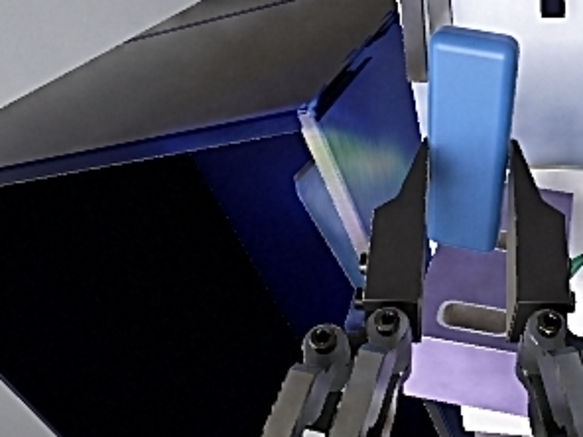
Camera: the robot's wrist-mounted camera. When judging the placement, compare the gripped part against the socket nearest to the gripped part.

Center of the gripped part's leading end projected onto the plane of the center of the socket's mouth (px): (457, 316)
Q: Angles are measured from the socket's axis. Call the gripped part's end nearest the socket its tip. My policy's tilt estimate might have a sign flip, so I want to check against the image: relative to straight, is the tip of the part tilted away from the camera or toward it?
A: The tip is tilted away from the camera.
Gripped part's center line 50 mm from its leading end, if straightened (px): (476, 96)
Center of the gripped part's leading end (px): (463, 242)
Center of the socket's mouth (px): (476, 318)
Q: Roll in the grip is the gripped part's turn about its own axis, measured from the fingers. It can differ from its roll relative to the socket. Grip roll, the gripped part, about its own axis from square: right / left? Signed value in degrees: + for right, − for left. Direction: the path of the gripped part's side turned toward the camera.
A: -13
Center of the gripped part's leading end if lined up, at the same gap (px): (484, 244)
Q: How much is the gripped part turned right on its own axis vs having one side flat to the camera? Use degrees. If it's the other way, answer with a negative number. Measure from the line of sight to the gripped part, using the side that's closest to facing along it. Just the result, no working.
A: -11
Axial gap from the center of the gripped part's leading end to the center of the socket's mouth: 33.2 mm
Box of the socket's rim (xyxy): [442, 303, 509, 333]
